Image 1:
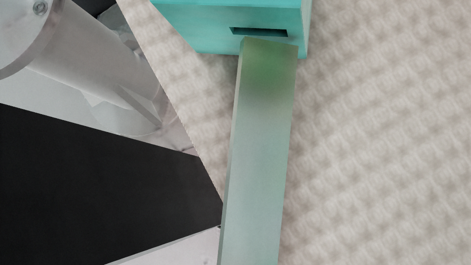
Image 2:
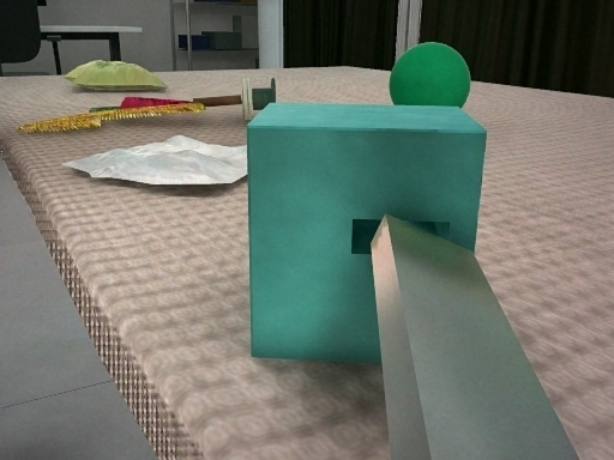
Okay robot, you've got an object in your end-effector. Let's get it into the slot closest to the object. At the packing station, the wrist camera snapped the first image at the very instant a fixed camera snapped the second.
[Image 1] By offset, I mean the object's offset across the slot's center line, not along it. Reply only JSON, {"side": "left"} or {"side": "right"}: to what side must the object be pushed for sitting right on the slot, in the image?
{"side": "left"}
